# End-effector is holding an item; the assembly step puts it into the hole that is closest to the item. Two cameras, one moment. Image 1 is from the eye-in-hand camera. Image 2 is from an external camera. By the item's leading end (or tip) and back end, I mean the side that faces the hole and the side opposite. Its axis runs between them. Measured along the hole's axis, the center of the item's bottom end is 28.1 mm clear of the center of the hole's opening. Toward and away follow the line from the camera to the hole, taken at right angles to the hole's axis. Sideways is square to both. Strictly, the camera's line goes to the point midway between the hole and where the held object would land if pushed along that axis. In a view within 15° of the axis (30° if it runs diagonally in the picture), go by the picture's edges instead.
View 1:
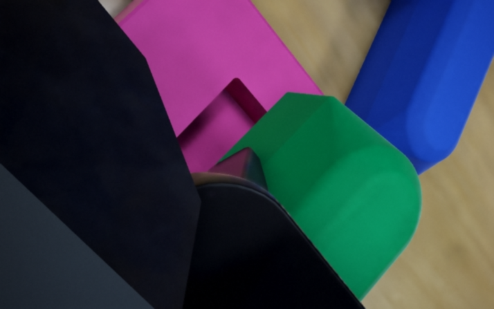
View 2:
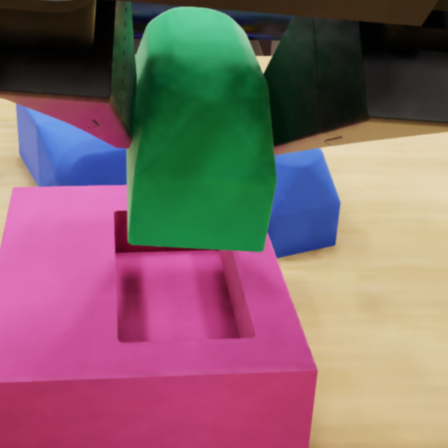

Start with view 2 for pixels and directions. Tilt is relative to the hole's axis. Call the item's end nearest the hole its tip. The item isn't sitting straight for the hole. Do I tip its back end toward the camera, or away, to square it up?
Away

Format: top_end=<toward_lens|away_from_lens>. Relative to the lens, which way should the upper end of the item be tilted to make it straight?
top_end=away_from_lens

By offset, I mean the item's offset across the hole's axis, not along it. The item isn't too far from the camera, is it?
No, it isn't.

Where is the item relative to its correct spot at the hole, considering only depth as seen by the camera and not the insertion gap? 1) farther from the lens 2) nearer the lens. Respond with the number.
2

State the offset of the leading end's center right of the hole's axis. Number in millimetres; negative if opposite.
2.2

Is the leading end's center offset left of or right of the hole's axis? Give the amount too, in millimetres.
2.2 mm right

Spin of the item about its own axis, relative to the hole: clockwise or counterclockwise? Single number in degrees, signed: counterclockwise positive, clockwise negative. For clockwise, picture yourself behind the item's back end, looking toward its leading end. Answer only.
-1

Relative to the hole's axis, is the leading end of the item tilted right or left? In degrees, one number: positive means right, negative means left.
-5
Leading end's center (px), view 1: (238, 223)
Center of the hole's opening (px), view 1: (198, 196)
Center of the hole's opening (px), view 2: (176, 266)
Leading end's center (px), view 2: (186, 181)
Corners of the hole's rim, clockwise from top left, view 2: (113, 210), (220, 208), (256, 337), (117, 342)
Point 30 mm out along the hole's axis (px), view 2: (178, 170)
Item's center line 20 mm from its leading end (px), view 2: (195, 112)
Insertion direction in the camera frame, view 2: [-0.02, 0.90, 0.43]
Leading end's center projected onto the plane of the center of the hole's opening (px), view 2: (184, 271)
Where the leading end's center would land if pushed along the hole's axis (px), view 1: (196, 207)
